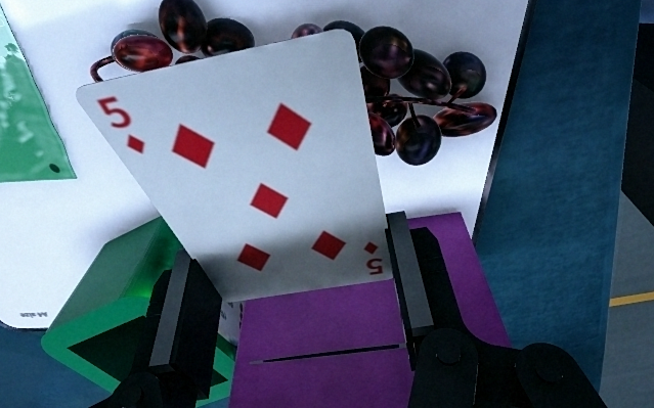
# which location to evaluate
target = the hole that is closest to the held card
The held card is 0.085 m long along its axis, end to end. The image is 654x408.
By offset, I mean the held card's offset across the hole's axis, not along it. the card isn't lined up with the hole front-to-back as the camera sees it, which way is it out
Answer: forward, toward the camera

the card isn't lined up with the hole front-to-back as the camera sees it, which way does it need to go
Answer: back, away from the camera

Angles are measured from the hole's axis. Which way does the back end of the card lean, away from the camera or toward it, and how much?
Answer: Toward the camera, 7.3 degrees.

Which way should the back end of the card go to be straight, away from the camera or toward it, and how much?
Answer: Away from the camera, 7.3 degrees.

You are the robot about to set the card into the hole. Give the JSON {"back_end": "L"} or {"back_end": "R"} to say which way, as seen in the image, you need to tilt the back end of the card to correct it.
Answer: {"back_end": "R"}
